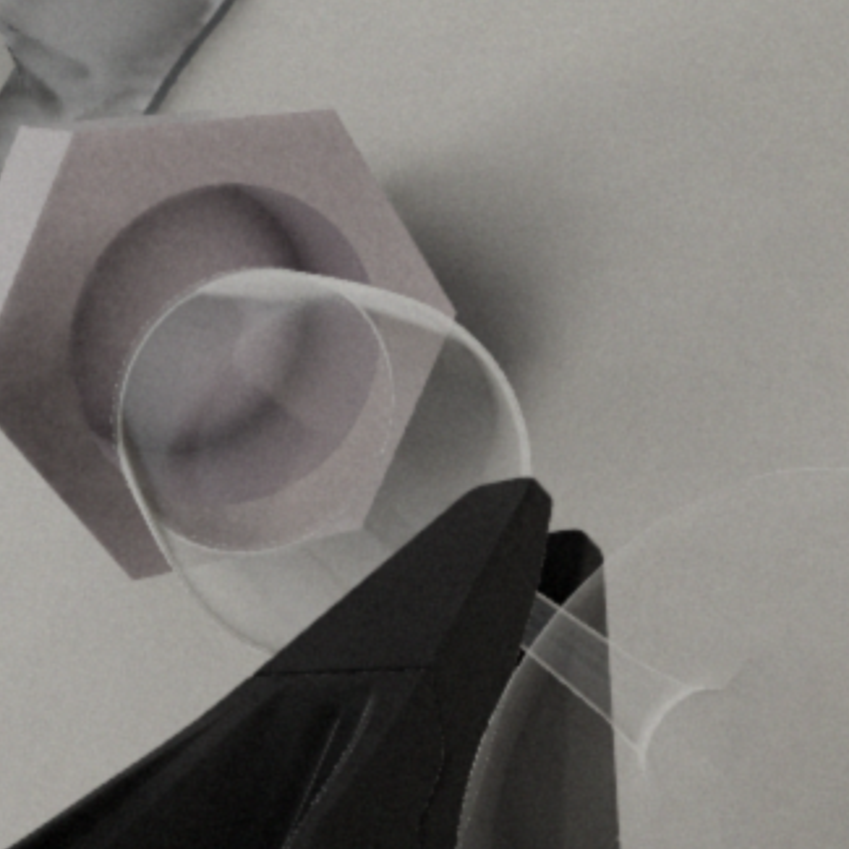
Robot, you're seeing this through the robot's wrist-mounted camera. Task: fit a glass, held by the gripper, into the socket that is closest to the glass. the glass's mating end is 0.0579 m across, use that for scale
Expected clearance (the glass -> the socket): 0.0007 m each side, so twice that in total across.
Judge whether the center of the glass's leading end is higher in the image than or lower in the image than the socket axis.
lower
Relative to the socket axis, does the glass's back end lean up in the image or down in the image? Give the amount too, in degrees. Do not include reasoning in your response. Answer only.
0°
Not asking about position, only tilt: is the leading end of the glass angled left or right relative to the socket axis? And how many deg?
right, 1°
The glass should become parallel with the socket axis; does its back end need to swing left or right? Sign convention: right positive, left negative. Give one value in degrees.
+1
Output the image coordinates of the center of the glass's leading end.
(256, 412)
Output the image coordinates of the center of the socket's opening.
(232, 350)
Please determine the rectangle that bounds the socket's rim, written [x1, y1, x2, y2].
[69, 183, 379, 504]
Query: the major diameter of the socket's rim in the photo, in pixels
326 px
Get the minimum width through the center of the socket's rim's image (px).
304 px
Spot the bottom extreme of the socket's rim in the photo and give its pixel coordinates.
(235, 504)
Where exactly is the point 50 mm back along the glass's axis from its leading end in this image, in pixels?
(365, 496)
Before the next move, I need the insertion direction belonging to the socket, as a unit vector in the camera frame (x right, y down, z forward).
[-0.39, -0.26, 0.89]
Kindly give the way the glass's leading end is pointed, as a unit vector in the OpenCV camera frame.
[-0.37, -0.27, 0.89]
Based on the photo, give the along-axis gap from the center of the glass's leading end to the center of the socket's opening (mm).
0.6 mm
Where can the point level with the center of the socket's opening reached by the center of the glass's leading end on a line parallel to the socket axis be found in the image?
(255, 411)
